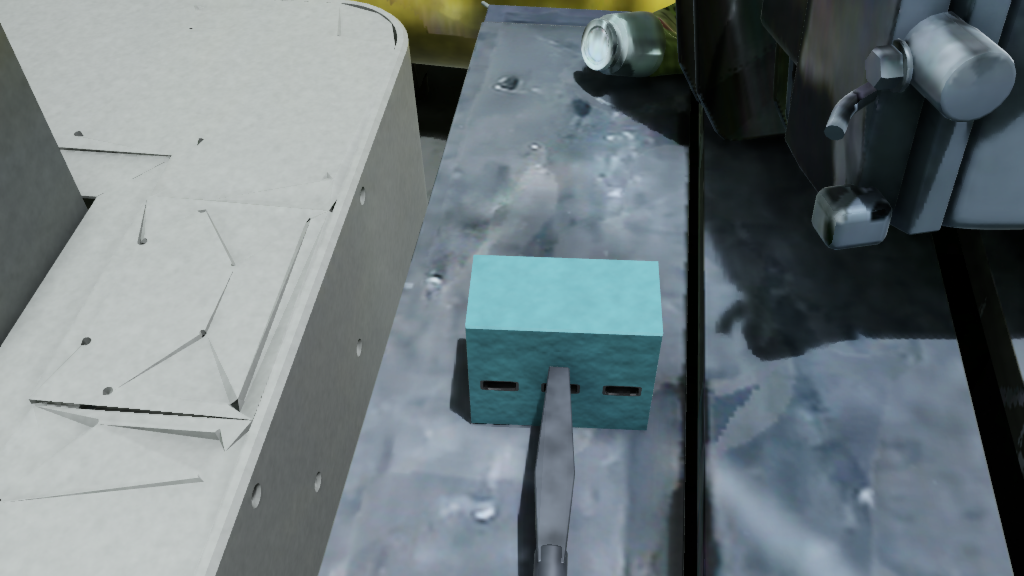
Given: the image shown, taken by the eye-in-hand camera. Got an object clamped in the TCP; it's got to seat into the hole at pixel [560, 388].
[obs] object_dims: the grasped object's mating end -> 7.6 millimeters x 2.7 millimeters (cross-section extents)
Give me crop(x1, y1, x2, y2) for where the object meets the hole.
crop(510, 330, 650, 470)
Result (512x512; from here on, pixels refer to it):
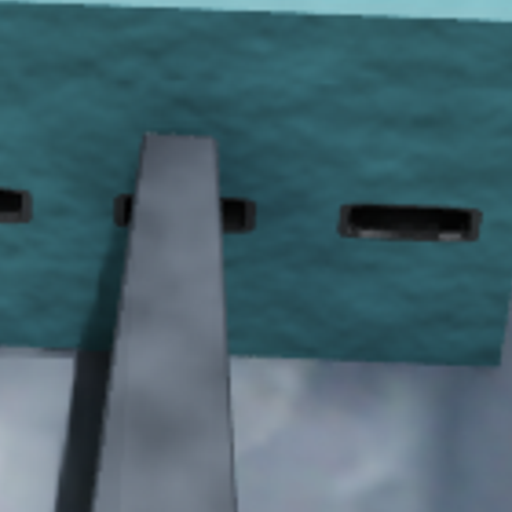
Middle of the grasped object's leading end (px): (179, 137)
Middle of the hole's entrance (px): (184, 213)
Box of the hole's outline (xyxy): [123, 195, 246, 231]
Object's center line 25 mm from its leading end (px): (166, 461)
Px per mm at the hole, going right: 14.7
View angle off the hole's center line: 53 degrees
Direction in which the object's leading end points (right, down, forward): [0.07, -0.74, 0.67]
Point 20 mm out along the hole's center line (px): (178, 461)

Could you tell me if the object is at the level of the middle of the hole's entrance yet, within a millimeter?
Yes
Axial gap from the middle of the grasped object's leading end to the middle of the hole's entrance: 0.2 mm
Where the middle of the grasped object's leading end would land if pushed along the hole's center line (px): (179, 134)

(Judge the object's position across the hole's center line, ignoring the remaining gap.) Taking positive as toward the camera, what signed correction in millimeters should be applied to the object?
-8.6 mm

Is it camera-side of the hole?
Yes.
